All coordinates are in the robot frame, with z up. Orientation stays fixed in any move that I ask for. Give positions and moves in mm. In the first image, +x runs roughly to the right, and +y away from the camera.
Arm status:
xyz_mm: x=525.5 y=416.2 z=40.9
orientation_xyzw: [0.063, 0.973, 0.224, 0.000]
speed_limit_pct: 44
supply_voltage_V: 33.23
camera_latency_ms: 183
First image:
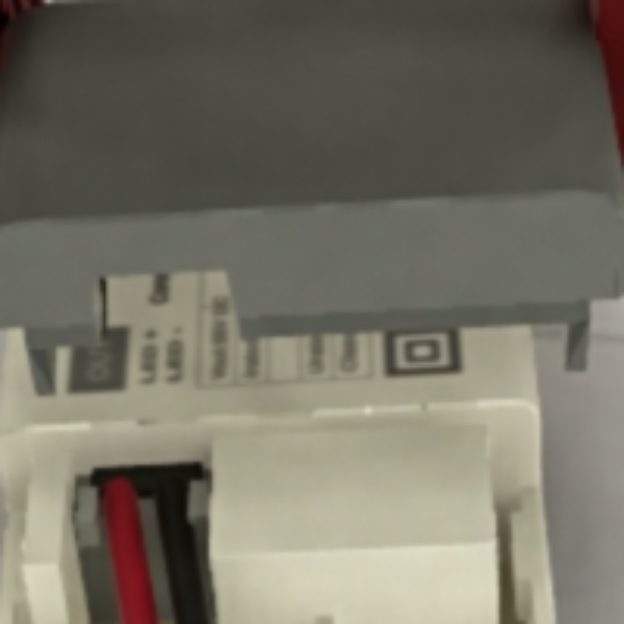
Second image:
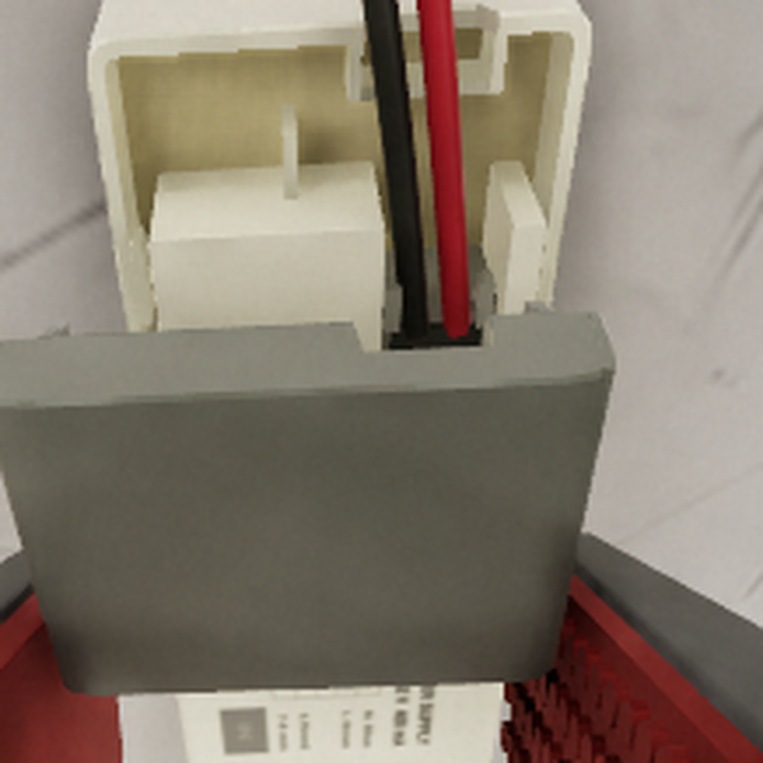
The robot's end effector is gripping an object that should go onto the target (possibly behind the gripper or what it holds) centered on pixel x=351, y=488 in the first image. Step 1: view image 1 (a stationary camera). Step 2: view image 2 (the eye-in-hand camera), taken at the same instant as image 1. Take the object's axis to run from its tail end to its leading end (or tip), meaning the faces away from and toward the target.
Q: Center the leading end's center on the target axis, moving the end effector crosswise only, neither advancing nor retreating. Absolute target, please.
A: x=527.3 y=412.8 z=40.9

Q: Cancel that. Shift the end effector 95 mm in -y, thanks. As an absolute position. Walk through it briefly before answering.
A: Now at x=525.5 y=416.2 z=40.9
Move by x=0.0 y=-95.0 z=0.0
x: 525.5 + 0.0 = 525.5
y: 416.2 - 95.0 = 321.2
z: 40.9 + 0.0 = 40.9
Answer: x=525.5 y=321.2 z=40.9

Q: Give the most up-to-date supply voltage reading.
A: 33.23 V
